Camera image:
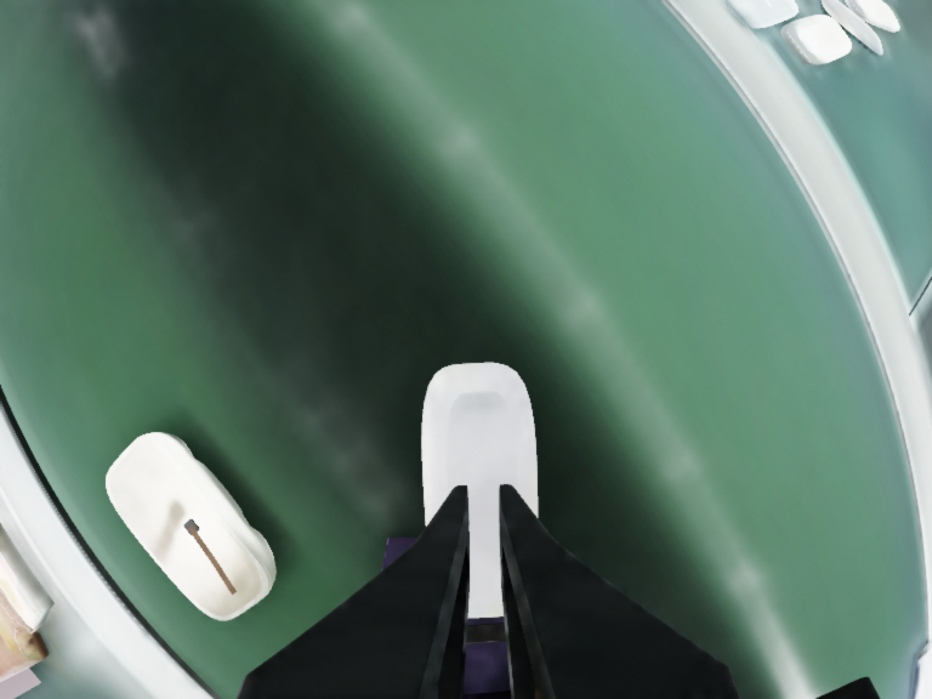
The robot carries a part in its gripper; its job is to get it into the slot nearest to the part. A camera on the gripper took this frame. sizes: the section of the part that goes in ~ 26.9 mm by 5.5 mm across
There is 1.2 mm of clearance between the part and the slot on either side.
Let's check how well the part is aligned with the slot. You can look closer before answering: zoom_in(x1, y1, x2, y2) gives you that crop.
zoom_in(260, 229, 730, 699)
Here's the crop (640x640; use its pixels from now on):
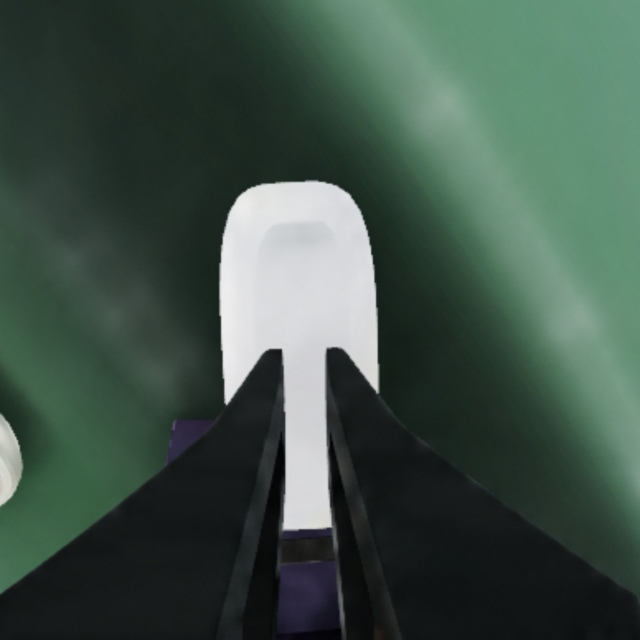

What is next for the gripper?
Swing the part's tail end 4.5 degrees closer to the camera, pivoting on its leading end. Twist it 5.2 degrees counterclockwise, as seen from its tail end. Move the part 3.0 mm closer to the camera. Then slide it straight in.

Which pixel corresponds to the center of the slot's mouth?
[308, 550]

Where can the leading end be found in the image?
[305, 526]

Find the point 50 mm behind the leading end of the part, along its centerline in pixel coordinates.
[298, 287]

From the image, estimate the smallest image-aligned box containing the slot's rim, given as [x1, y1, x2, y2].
[234, 534, 380, 563]

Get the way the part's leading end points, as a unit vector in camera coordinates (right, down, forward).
[0.03, 1.00, -0.05]

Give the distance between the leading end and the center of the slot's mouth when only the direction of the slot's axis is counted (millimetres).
3.9 mm

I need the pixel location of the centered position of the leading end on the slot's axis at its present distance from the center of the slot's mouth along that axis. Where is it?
[308, 534]

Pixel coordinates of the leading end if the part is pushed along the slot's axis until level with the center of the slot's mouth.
[305, 541]

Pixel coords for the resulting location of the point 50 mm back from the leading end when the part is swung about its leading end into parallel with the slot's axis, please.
[301, 291]
